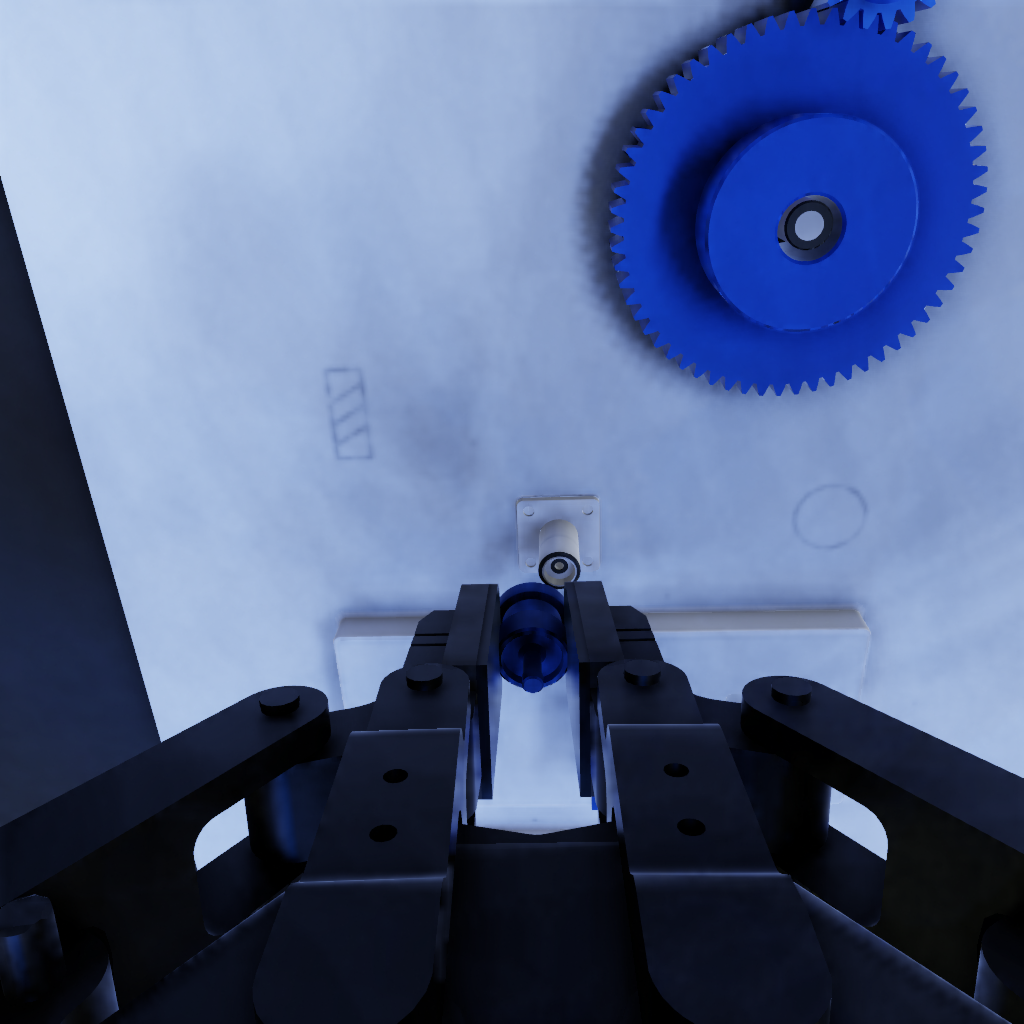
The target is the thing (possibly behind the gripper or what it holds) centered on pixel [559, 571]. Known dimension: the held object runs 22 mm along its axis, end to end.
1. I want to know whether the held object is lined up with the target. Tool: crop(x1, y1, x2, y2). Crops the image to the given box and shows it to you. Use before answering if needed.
crop(430, 520, 660, 750)
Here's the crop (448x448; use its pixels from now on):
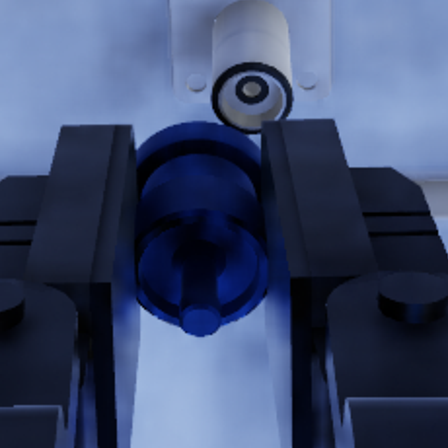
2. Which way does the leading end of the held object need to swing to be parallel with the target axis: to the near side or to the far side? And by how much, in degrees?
1.2° to the far side
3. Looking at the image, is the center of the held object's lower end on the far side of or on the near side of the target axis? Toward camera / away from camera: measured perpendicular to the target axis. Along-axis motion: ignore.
far side
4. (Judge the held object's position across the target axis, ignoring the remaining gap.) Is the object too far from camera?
Yes
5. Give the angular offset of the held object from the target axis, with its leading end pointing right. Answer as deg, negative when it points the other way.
-1.2
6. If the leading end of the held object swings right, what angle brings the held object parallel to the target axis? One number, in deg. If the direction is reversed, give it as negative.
+1.2
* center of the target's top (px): (252, 100)
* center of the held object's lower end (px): (198, 180)
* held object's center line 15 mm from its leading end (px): (199, 271)
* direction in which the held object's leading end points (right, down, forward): [0.02, -0.45, 0.89]
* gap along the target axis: 5 mm
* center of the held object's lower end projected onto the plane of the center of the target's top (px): (199, 152)
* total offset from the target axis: 8 mm
